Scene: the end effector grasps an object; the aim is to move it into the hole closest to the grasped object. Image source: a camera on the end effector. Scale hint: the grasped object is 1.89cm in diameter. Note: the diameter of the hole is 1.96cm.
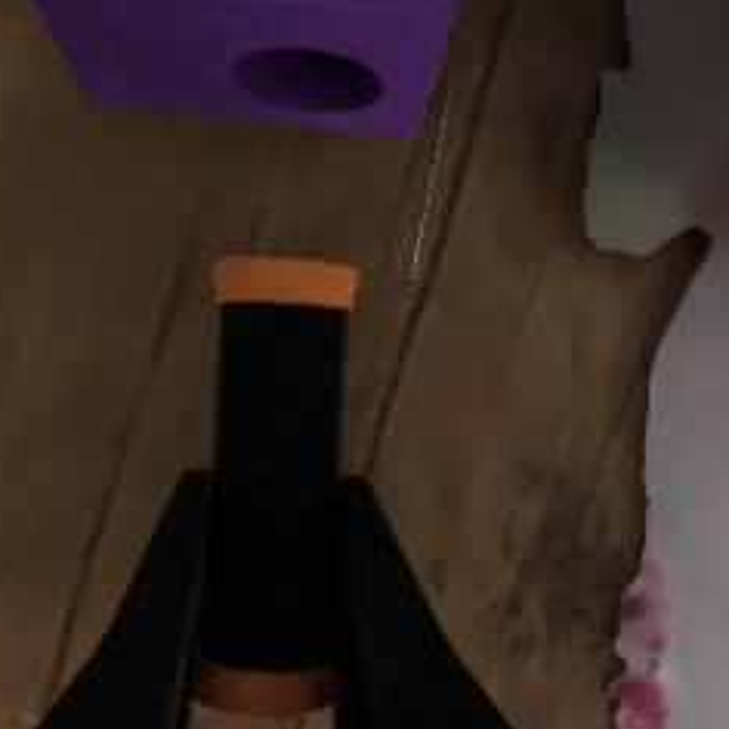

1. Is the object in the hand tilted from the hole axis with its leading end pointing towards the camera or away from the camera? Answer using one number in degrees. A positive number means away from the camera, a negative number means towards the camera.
-6
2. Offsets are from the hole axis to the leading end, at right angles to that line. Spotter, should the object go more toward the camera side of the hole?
Yes
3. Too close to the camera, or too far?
Too far.
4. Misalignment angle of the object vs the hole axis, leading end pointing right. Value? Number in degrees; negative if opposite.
-3
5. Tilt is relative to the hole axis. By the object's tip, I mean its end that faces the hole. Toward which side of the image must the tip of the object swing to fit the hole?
Right
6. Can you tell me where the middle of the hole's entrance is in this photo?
[307, 82]
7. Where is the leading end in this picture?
[286, 265]
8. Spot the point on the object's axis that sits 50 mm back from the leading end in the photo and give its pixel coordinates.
[266, 642]
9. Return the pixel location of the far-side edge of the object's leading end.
[285, 272]
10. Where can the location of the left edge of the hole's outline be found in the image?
[230, 72]
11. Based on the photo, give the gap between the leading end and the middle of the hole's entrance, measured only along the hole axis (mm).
22 mm
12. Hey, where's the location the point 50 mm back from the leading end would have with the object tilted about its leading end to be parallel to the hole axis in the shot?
[243, 649]
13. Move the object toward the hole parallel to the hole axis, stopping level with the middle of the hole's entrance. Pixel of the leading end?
[303, 111]
